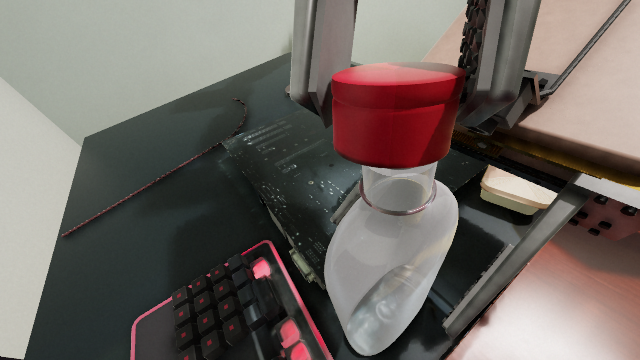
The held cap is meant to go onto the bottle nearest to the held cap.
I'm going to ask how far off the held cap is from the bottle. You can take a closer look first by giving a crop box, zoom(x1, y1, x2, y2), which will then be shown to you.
zoom(250, 0, 530, 280)
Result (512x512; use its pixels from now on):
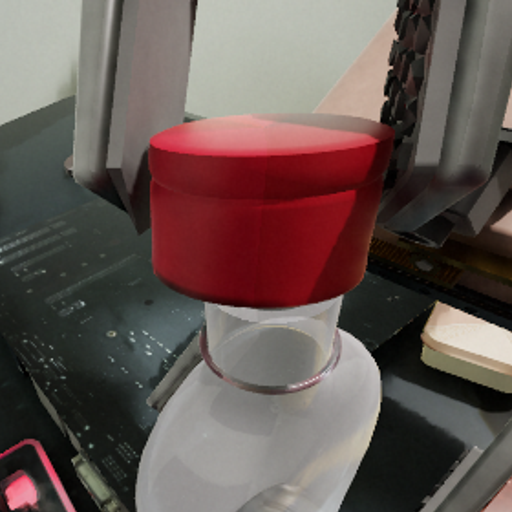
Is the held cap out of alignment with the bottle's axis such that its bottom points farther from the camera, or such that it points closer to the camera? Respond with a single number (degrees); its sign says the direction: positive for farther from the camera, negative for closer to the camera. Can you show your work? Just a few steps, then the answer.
If it were straight, the held cap would be seen about 53° from end-on
It's seen about 66° from end-on
Its tail end leans 66 - 53 = 13° farther from the camera, so its bottom points closer to the camera
Answer: -13
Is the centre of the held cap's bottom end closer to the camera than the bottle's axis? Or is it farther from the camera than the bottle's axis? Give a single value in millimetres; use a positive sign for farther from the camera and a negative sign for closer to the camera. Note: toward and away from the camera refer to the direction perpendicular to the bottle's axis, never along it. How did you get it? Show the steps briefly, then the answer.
Bottom at (251, 257), bottle at (270, 275)
Gap along the axis ≈ 12.2 mm
Pushed straight on, it lands at (250, 315)
Its miss has a component of 40.4 px closer to the camera
Scale that way ≈ 3.74 px/mm
Offset = 40.4 / 3.74 = 10.8 mm
Answer: -10.8
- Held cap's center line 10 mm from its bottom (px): (257, 190)
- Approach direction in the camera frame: [0.19, 0.69, 0.70]
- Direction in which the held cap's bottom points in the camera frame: [0.08, 0.84, 0.54]
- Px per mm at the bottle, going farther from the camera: 3.4
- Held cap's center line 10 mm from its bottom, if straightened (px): (252, 197)
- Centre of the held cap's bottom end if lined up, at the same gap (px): (274, 217)
